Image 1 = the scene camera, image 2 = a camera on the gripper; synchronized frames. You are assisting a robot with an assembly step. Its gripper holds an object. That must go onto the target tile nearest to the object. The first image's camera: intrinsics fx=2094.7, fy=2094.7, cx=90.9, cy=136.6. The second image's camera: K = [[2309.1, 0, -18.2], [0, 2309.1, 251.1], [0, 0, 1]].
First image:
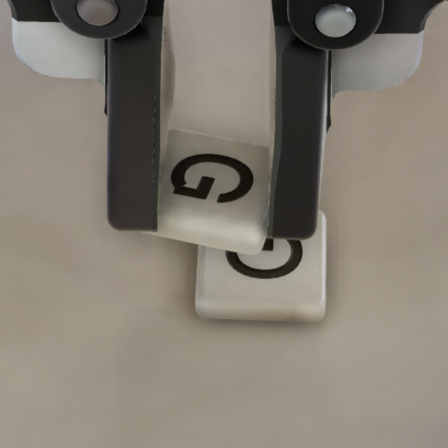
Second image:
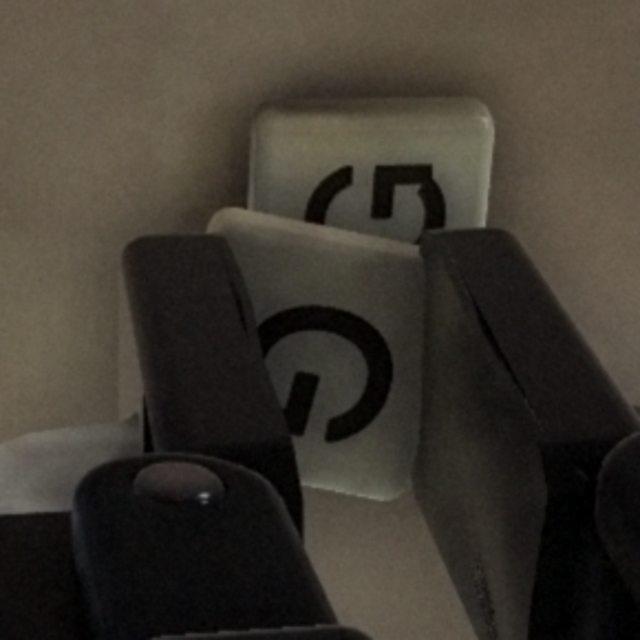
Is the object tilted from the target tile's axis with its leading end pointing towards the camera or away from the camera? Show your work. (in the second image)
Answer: If it were straight, the object would be seen about 31° from end-on
It's seen about 22° from end-on
Its rear end leans 31 - 22 = 9° towards the camera, so its leading end points away from the camera
Answer: Away
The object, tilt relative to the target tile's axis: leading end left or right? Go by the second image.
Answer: Left
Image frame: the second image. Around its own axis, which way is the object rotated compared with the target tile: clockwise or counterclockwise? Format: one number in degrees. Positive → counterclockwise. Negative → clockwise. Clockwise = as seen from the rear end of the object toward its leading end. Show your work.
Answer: Across its leading end, its midline runs from [181, 320] to [424, 369]
Matched to the target tile, that would run from [178, 348] to [428, 341]
So it's rolled about 14° clockwise
Answer: -14
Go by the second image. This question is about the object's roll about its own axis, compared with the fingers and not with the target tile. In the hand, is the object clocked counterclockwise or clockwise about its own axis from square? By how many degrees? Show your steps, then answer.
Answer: Across its leading end, its midline runs from [181, 320] to [424, 369]
Square in the fingers, that would run from [178, 349] to [428, 340]
So it's rolled about 14° clockwise
Answer: 14° clockwise
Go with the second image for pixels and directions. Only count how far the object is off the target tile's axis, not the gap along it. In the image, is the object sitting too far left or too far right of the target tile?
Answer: Left
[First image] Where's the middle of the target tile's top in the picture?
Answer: [261, 253]
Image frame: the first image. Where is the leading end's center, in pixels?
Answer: [211, 202]
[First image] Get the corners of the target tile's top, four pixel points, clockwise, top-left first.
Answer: [200, 202], [327, 206], [326, 307], [194, 302]
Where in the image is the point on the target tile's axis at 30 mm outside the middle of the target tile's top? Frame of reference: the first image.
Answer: [264, 119]
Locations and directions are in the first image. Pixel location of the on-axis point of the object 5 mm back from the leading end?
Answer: [212, 175]
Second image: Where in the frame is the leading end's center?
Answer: [303, 344]
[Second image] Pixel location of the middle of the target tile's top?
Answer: [370, 225]
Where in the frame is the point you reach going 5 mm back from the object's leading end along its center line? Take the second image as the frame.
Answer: [314, 367]
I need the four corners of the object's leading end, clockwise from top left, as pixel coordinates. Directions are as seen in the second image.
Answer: [213, 201], [458, 252], [390, 482], [151, 435]
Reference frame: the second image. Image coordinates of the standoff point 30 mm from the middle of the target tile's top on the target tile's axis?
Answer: [440, 416]
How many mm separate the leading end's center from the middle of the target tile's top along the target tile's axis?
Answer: 14.7 mm
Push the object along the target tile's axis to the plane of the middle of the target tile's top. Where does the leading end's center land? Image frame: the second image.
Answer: [279, 256]
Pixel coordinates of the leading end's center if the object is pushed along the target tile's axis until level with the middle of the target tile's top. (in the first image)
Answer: [211, 265]
